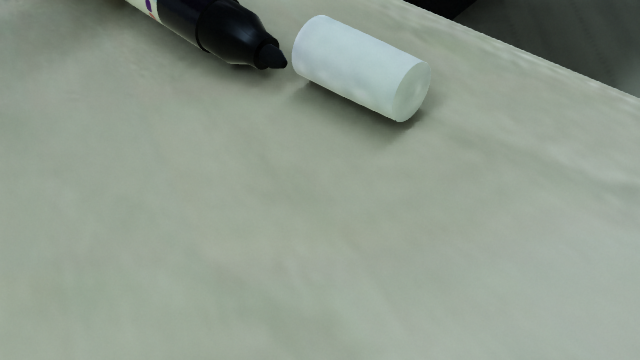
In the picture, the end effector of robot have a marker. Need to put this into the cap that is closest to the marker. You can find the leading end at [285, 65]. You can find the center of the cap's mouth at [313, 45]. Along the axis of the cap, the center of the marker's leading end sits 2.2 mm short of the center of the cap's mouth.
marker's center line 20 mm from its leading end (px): [228, 30]
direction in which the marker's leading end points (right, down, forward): [0.70, 0.50, -0.50]
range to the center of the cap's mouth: 15.9 cm
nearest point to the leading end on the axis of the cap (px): [306, 42]
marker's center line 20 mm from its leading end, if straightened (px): [225, 34]
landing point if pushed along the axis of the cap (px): [292, 68]
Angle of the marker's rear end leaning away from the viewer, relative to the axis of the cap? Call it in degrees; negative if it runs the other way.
1
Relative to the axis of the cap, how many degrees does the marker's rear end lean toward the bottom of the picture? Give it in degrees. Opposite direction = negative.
-4
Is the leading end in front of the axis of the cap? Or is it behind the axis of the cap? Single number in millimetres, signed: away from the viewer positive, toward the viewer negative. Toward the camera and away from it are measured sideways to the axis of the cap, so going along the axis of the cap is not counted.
-3.5
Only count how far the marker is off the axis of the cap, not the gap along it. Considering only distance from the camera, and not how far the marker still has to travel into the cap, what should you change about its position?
Move it farther from the camera
